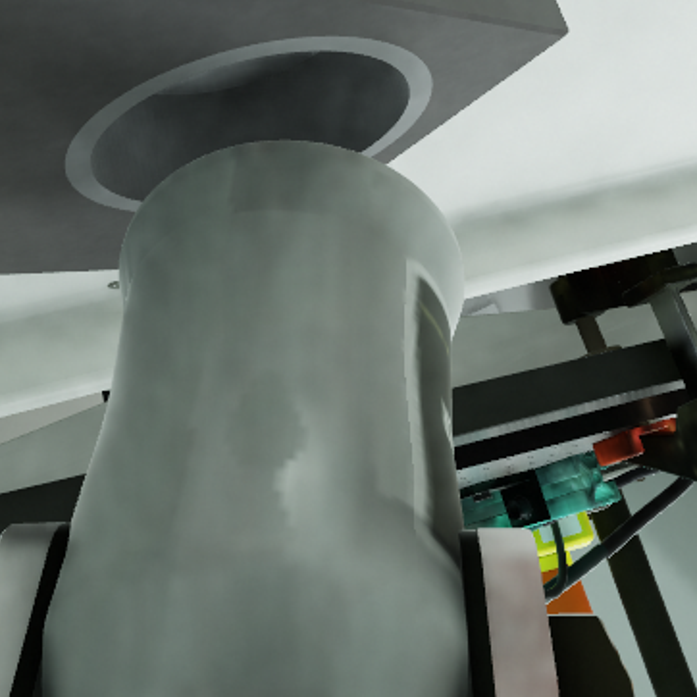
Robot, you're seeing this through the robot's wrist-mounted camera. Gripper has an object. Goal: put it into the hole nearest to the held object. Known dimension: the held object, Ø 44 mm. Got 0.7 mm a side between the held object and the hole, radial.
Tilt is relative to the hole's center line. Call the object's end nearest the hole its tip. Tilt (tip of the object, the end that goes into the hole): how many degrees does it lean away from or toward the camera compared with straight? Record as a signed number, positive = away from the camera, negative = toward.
33°

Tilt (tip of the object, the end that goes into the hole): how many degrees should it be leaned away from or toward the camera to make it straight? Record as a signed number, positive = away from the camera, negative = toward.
-33°

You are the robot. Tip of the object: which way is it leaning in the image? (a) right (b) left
a
